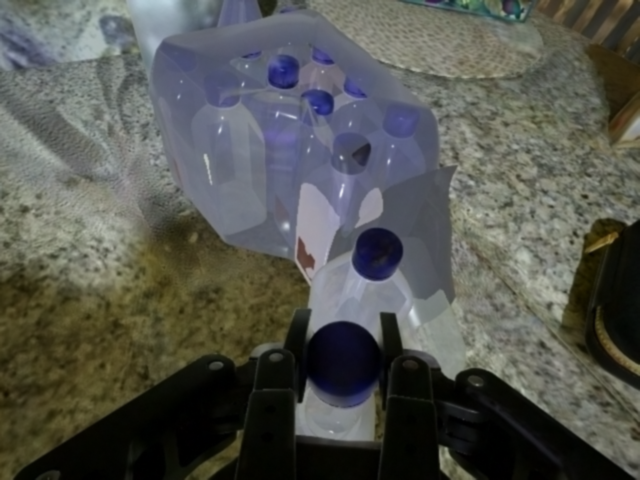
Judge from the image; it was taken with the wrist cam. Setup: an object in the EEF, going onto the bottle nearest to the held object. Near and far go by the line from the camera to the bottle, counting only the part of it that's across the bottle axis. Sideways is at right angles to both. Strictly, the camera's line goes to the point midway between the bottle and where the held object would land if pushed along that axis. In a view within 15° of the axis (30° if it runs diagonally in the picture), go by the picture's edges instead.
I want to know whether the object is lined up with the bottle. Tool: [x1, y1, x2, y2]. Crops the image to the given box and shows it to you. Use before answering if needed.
[300, 320, 440, 460]
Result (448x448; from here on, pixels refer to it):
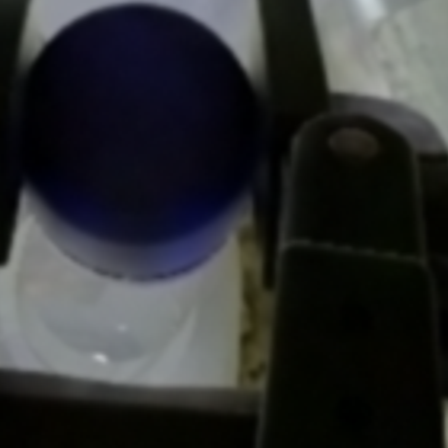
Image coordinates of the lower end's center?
(137, 164)
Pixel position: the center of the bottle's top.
(112, 261)
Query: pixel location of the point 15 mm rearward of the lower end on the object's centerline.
(136, 123)
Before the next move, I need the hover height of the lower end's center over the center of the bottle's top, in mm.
22.7
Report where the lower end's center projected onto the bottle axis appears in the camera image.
(136, 217)
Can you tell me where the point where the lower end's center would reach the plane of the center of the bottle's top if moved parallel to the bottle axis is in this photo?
(113, 213)
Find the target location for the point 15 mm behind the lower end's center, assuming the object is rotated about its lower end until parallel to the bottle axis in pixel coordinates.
(156, 125)
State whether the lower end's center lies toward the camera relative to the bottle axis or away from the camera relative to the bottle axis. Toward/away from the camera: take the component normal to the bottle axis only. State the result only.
away
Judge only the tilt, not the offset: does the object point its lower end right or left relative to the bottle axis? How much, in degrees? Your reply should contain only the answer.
9° right
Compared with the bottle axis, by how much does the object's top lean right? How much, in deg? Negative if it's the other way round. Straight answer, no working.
-9
